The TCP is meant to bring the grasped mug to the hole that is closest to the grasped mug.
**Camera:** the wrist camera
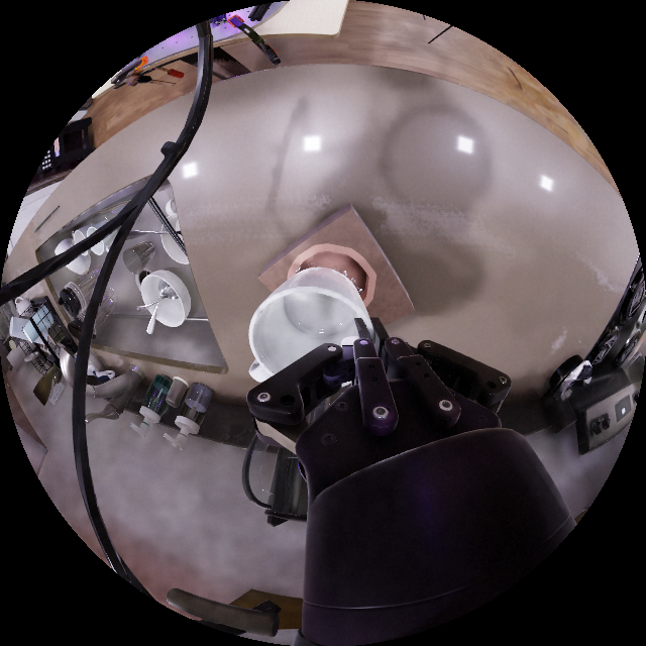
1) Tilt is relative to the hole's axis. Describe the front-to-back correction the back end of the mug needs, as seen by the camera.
Leaning away from the camera
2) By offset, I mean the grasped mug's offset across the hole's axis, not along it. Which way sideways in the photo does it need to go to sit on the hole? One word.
right
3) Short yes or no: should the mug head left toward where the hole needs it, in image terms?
No
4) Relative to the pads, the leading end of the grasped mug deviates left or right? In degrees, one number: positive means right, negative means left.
5
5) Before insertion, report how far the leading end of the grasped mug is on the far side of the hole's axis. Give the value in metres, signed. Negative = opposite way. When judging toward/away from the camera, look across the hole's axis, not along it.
0.000
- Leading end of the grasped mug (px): (320, 303)
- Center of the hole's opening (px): (331, 287)
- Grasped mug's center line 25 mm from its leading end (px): (318, 316)
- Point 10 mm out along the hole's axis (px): (330, 291)
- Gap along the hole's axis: 0.033 m
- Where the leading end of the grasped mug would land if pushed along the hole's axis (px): (323, 286)
